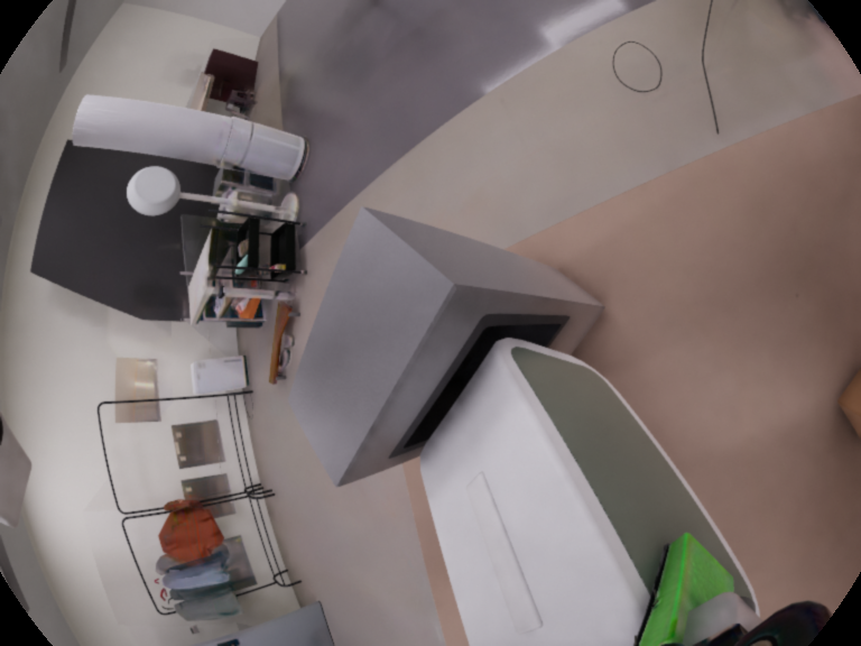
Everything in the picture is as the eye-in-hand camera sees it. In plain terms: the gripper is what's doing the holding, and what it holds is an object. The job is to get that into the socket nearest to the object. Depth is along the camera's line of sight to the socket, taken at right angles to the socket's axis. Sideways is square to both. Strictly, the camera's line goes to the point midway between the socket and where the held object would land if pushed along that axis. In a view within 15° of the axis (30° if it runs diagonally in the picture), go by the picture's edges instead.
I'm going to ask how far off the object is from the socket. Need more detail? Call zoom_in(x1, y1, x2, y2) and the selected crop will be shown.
zoom_in(260, 176, 730, 646)
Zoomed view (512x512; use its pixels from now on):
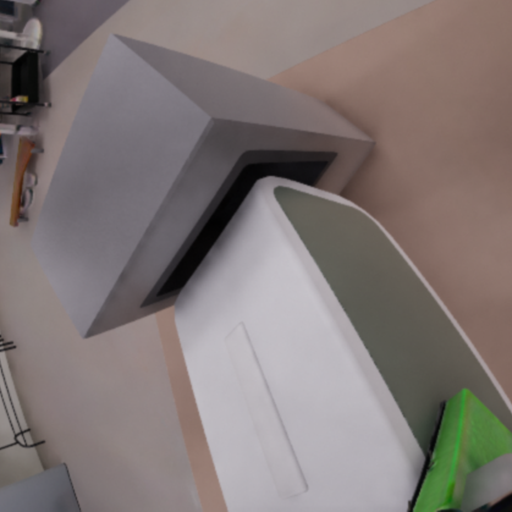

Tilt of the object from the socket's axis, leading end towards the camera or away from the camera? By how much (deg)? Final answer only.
Away, 25°

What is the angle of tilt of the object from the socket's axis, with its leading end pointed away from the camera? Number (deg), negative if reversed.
25

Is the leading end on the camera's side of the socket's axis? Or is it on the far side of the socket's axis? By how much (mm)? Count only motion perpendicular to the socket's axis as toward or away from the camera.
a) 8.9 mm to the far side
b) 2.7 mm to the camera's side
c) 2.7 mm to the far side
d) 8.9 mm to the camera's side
c

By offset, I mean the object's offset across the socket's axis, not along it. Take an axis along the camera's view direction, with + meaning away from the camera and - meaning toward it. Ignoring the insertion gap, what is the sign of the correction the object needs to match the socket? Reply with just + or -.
-

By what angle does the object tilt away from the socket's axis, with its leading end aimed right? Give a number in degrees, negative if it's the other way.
13

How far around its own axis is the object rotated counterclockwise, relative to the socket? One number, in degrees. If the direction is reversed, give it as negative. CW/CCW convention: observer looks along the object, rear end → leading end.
1
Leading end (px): (269, 241)
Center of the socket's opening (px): (252, 224)
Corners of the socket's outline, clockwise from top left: (246, 163), (329, 160), (255, 257), (154, 297)
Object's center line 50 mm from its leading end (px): (323, 344)
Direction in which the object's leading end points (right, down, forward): [-0.22, -0.55, 0.81]
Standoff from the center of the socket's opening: 9.8 mm
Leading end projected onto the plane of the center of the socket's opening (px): (253, 225)
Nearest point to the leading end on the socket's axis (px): (268, 240)
